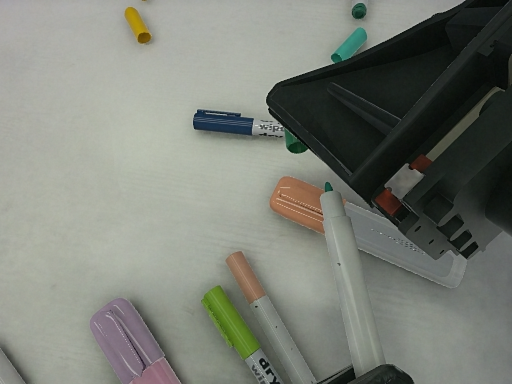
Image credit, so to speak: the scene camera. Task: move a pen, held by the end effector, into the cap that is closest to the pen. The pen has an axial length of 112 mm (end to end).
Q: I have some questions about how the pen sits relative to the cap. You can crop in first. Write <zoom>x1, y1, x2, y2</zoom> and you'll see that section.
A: <zoom>230, 120, 400, 290</zoom>
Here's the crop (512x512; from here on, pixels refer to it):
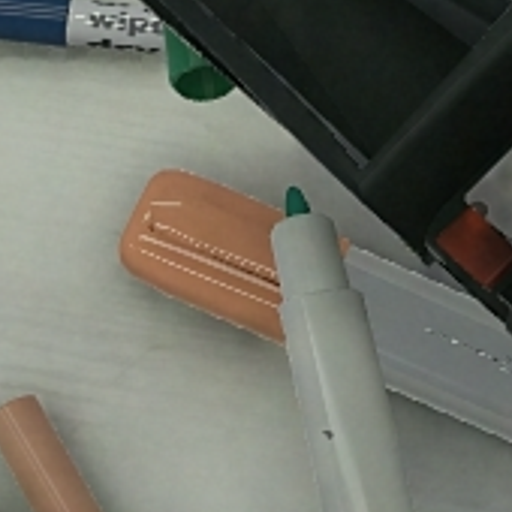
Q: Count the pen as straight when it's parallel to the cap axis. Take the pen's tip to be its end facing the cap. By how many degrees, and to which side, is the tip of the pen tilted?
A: 4° to the left
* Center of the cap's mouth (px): [206, 82]
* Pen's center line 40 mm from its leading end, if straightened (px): [332, 454]
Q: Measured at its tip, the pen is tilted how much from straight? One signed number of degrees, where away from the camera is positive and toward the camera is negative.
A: -2°
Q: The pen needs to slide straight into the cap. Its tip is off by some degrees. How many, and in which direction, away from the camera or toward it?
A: 2 degrees, toward the camera.
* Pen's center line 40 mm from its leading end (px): [353, 454]
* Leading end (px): [292, 186]
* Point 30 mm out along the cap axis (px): [228, 260]
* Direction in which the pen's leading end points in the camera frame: [-0.14, -0.92, 0.37]
